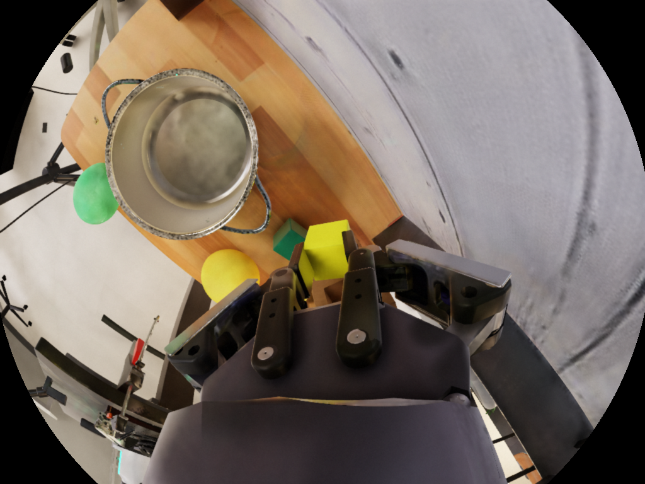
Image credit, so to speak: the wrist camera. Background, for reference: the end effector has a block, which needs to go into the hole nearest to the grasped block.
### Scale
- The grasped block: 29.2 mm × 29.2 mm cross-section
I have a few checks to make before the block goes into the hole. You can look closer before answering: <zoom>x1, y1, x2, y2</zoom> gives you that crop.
<zoom>280, 210, 420, 350</zoom>
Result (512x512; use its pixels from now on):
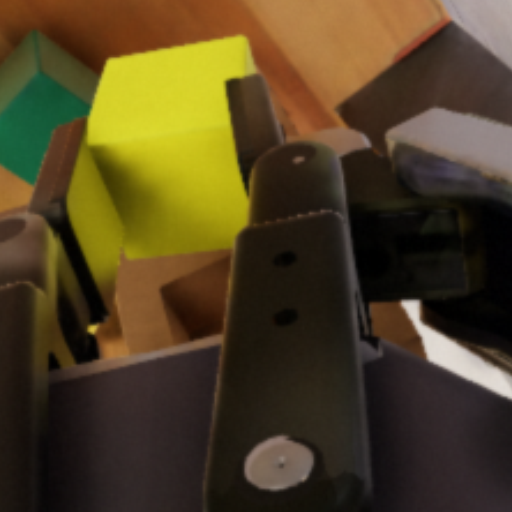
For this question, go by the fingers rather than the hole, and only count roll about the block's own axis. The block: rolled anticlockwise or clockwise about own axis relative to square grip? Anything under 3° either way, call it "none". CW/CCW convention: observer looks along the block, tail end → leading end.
Clockwise
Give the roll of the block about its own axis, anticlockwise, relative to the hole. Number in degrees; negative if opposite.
-18
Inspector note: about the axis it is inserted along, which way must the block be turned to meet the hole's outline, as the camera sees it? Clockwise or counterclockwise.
counterclockwise
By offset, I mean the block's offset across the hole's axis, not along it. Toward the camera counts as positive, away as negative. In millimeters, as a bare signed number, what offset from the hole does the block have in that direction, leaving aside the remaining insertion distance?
-14.4
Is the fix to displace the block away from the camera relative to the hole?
No
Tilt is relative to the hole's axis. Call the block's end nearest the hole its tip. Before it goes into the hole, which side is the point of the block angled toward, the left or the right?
It's angled toward the left.
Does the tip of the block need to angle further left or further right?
Further right
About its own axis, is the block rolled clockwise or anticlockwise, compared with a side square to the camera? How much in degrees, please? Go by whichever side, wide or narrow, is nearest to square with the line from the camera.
Clockwise, 16°
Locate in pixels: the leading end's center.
(204, 203)
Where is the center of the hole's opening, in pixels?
(250, 307)
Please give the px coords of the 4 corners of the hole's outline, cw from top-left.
(158, 287), (302, 221), (358, 330), (190, 405)
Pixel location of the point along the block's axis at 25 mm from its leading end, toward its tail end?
(172, 104)
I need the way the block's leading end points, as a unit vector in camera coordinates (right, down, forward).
[0.27, 0.79, 0.55]
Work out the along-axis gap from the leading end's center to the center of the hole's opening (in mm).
18.5 mm
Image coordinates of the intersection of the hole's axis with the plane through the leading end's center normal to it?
(219, 248)
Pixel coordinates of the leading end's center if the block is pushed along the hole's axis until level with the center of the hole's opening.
(235, 262)
